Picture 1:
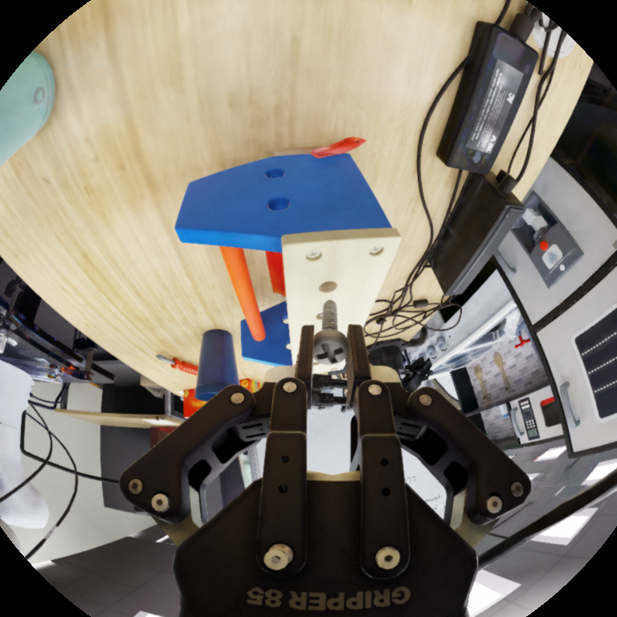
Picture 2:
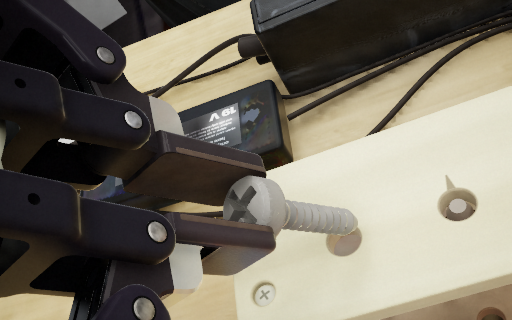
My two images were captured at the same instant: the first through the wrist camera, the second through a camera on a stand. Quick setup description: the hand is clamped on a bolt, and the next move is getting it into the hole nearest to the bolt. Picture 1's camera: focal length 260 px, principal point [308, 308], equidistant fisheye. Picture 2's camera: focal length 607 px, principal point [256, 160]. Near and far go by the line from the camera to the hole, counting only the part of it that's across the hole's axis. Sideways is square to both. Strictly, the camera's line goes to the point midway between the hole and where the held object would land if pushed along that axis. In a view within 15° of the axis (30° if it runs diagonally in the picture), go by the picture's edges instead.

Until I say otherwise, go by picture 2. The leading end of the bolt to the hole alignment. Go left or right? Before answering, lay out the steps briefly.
Leading end at [351, 223], hole at [343, 239]
Gap along the axis ≈ 9.0 mm
Pushed straight in, it lands at [358, 235]
Its miss has a component of 14.9 px right
Scale that way ≈ 2.86 px/mm
Offset = 14.9 / 2.86 = 5.2 mm
Final answer: Left
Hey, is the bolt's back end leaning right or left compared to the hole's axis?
Left
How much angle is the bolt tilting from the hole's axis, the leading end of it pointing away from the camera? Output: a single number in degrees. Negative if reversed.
+6
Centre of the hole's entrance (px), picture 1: [328, 287]
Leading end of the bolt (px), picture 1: [330, 303]
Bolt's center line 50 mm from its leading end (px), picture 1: [329, 353]
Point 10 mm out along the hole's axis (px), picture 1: [331, 299]
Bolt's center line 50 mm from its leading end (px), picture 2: [241, 208]
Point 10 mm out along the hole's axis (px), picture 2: [335, 226]
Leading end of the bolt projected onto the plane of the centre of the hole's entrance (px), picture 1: [327, 291]
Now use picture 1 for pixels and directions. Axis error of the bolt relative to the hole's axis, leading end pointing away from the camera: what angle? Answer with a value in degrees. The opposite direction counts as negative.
+30
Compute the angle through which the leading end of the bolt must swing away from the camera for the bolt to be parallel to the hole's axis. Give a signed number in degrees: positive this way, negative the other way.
-30
